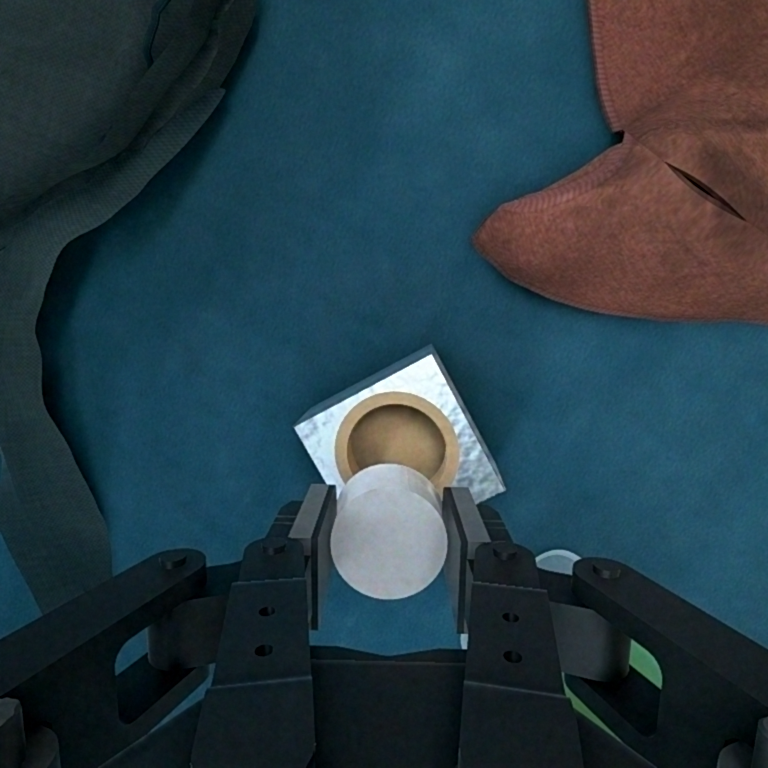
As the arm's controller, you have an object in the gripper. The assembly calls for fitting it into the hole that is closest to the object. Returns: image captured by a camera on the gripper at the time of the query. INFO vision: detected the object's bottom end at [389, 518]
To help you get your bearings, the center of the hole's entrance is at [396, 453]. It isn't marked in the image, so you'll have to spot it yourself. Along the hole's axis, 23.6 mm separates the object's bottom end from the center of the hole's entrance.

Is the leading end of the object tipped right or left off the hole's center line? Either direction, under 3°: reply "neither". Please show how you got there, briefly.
Leading end at [389, 518]
10 mm back along its center line: [389, 531]
If it were straight, that would be at [387, 533]
The difference has a component of 1.6 px right
At about 3.66 px/mm, that's 1.6 / 3.66 = 0.4 mm
Its tail end leans asin(0.4 / 10) = 2° that way, so its leading end points left
Answer: neither

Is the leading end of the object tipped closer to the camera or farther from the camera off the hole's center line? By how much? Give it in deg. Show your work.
Leading end at [389, 518]
10 mm back along its center line: [389, 531]
If it were straight, that would be at [387, 533]
The difference has a component of 2.5 px closer to the camera
At about 3.42 px/mm, that's 2.5 / 3.42 = 0.7 mm
Its tail end leans asin(0.7 / 10) = 4° that way, so its leading end points farther from the camera
Answer: 4° farther

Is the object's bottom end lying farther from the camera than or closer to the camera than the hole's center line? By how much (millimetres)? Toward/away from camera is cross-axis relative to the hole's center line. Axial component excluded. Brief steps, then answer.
Leading end at [389, 518], hole at [396, 453]
Gap along the axis ≈ 23.6 mm
Pushed straight in, it lands at [394, 489]
Its miss has a component of 35.6 px farther from the camera
Scale that way ≈ 2.88 px/mm
Offset = 35.6 / 2.88 = 12.4 mm
Answer: 12.4 mm farther
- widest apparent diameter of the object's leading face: 112 px
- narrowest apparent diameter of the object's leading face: 108 px
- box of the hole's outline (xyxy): [346, 404, 446, 501]
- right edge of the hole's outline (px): [447, 462]
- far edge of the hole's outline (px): [388, 501]
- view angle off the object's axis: 20°
